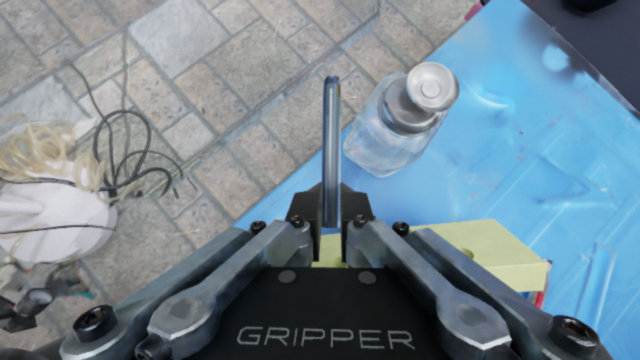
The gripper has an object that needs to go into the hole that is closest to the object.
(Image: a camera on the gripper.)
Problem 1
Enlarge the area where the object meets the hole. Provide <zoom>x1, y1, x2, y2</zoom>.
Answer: <zoom>250, 140, 420, 310</zoom>
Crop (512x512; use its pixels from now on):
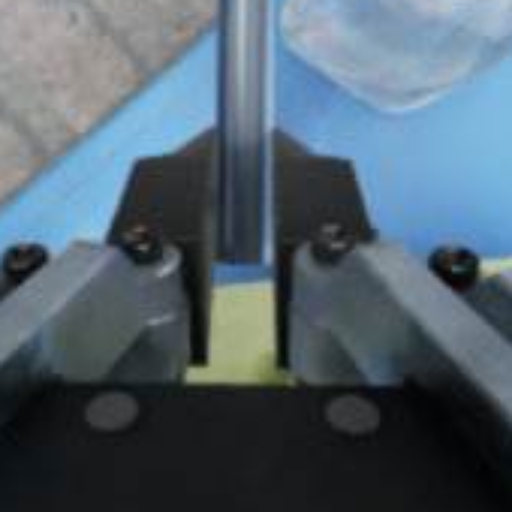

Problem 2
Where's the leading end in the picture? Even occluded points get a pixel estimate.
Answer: [243, 260]

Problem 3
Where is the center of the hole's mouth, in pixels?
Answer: [261, 373]

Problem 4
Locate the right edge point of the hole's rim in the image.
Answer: [293, 367]

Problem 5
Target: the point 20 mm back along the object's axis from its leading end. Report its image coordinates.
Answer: [244, 160]

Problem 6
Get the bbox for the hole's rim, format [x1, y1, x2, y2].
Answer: [228, 352, 293, 395]

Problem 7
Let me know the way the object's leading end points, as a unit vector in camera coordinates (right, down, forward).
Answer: [-0.01, 1.00, -0.05]

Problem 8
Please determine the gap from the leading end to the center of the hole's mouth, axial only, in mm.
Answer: 27.2

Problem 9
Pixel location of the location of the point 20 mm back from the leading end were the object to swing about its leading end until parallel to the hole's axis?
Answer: [228, 169]

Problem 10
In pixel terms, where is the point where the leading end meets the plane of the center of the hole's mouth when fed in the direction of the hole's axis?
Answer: [262, 373]

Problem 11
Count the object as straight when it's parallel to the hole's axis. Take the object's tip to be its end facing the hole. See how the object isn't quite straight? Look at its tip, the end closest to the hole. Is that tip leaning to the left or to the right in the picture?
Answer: Left

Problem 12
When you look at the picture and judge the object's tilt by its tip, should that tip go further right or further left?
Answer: The tip should go further right.

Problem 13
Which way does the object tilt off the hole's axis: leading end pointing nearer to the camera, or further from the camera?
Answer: nearer
